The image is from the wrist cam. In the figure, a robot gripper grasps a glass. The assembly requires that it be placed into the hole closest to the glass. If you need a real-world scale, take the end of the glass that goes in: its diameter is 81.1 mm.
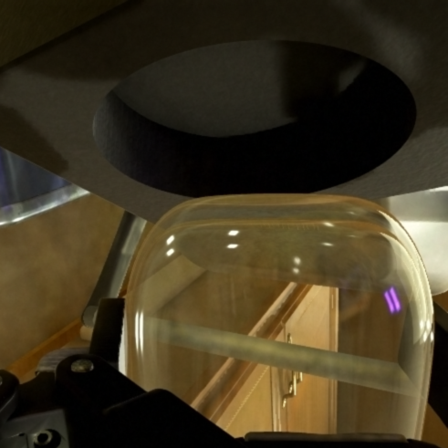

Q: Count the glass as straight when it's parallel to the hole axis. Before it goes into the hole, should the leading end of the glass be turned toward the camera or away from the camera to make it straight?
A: away
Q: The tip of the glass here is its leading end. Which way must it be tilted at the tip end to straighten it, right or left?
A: left
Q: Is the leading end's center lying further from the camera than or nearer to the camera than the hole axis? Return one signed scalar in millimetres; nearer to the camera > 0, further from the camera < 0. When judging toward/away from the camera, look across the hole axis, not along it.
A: -6.4
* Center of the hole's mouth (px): (246, 142)
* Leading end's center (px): (273, 199)
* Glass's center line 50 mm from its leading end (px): (268, 375)
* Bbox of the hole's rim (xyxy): [93, 39, 415, 201]
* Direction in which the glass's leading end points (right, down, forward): [0.01, -1.00, -0.10]
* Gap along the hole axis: 14.4 mm
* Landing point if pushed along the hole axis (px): (273, 151)
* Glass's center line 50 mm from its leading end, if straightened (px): (275, 380)
